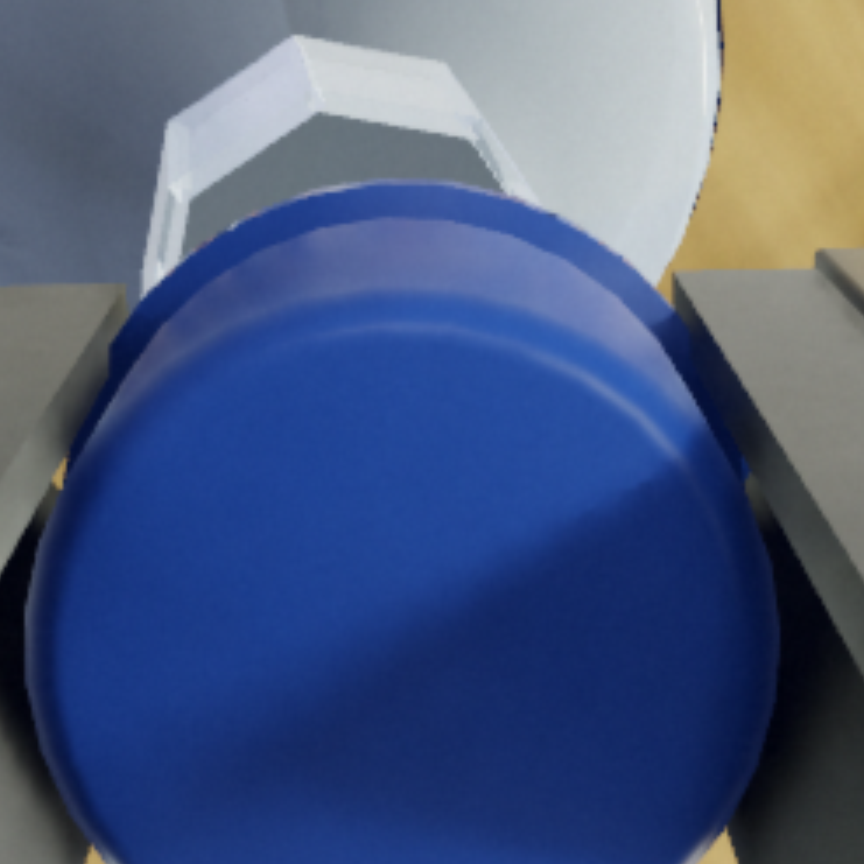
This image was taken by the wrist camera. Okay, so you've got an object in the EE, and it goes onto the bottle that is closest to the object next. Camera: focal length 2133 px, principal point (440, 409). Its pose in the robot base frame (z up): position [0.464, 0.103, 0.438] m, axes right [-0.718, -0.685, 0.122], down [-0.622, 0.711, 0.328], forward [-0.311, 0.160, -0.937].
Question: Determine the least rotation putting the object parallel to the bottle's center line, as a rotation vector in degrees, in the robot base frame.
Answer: [0, -8, 0]

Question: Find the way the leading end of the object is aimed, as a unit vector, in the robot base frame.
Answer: [-0.15, 0.00, -0.99]

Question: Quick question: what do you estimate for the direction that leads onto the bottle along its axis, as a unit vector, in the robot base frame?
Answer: [0.00, 0.00, -1.00]

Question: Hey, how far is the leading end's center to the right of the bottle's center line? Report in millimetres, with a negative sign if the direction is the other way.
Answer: -0.8

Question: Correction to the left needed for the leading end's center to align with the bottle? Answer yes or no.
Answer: no

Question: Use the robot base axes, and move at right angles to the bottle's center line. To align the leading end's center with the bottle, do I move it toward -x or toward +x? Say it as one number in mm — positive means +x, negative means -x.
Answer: 1.4

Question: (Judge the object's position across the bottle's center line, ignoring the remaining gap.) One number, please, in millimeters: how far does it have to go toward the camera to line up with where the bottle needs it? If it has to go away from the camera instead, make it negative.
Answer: +2.2 mm

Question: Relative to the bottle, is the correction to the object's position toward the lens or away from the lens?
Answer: Toward the lens

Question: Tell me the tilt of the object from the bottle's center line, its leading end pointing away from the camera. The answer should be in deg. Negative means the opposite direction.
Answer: 7

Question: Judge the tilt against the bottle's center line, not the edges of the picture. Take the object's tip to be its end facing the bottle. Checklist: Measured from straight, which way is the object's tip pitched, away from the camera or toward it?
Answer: The tip is pitched 7° away from the camera.

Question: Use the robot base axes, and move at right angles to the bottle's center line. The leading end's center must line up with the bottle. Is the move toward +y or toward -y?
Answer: -y

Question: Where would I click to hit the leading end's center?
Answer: (404, 513)

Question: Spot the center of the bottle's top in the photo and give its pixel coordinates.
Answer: (357, 302)

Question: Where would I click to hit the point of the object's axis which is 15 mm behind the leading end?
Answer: (403, 609)

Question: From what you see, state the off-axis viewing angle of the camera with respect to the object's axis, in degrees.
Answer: 16

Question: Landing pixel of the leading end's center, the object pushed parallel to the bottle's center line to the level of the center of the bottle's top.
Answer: (354, 337)
